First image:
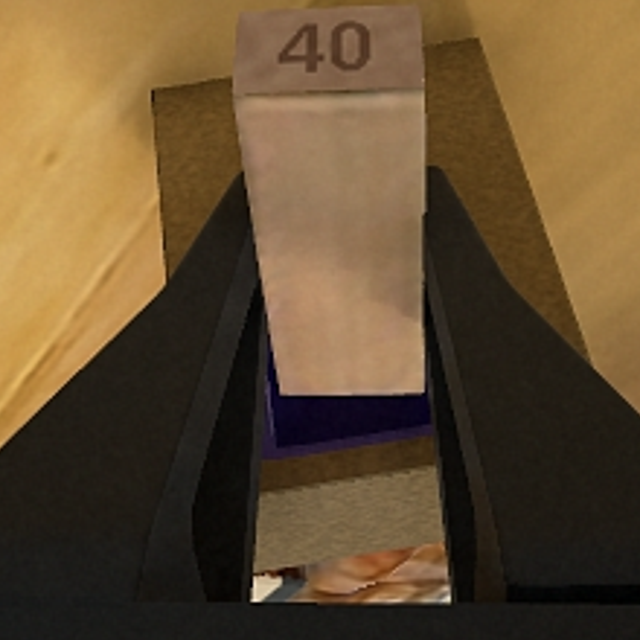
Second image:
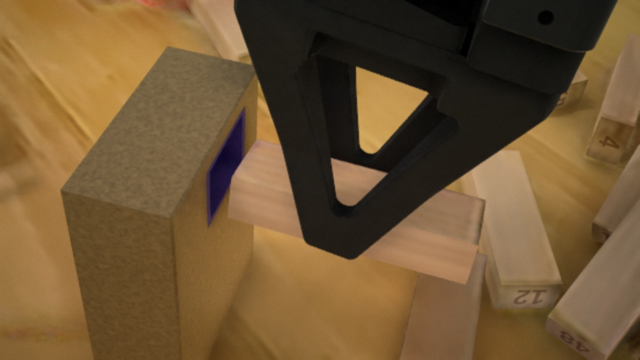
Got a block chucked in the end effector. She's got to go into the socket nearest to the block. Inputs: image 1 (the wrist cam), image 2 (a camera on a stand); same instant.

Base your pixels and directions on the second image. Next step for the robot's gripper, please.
Twist the block 9.3 degrees counterclockwise, as seen from its back end. Move the block 1.9 mm up in the image. Then guide it straight in.
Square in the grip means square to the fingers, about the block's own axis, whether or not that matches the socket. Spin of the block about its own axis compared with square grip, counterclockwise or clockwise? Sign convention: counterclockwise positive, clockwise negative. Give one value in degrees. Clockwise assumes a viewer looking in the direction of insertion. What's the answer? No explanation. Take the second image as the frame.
-0.1
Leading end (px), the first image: [351, 355]
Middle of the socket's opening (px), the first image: [349, 382]
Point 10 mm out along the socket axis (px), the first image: [346, 349]
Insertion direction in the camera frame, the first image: [0.10, 0.68, 0.72]
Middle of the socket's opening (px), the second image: [226, 166]
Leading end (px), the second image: [241, 176]
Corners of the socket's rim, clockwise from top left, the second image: [242, 113], [241, 160], [210, 220], [209, 172]
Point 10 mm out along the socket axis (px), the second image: [261, 174]
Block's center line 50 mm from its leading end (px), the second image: [417, 225]
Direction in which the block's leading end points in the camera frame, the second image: [-0.96, -0.26, 0.13]
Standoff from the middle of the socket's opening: 4.7 mm
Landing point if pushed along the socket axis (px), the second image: [225, 172]
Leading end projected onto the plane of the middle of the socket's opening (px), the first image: [352, 370]
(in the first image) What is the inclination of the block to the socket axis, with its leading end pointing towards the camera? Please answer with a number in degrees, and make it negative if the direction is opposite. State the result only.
+1.5
